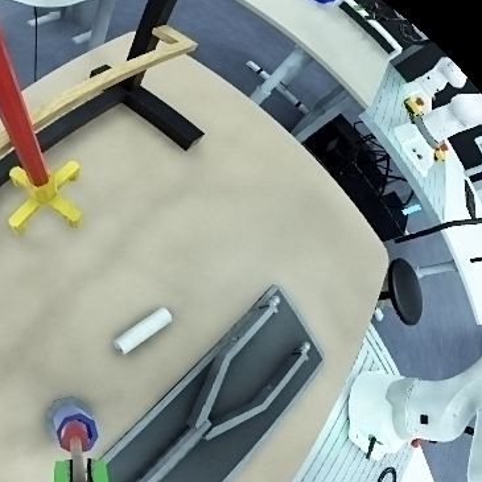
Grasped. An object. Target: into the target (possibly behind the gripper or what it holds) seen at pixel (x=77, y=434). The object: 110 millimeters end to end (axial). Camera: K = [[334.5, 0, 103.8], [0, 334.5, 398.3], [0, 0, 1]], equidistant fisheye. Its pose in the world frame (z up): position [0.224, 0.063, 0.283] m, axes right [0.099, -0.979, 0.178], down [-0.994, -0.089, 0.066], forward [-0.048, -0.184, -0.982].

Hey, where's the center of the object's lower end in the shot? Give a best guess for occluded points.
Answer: (74, 432)

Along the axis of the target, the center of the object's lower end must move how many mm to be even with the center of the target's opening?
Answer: Hard to tell from nearly end-on: about 0 to 22 mm. A side view would help.

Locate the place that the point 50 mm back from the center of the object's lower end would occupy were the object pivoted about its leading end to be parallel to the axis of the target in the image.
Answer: (82, 446)

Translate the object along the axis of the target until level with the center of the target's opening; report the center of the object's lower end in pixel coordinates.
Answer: (74, 431)

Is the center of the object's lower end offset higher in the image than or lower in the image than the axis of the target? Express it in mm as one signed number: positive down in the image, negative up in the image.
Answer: -2.5

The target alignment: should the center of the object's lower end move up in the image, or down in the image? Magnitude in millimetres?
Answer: down, 2.5 mm

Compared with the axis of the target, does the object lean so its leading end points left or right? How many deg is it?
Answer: right, 4°

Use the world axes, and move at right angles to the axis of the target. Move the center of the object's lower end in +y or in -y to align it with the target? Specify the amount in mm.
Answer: -y, 2.9 mm

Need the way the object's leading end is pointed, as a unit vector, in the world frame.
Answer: [0.12, -0.06, -0.99]

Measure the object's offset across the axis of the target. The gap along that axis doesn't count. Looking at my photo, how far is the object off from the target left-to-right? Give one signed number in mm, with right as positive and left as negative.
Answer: -2.7 mm

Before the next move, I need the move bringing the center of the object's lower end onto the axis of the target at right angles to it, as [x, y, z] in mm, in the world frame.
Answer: [-2.2, -2.9, 0.0]

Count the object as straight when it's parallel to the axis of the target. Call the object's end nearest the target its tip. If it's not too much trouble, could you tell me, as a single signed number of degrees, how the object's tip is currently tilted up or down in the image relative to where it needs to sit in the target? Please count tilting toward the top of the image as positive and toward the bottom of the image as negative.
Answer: +7°

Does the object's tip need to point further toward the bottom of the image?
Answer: Yes
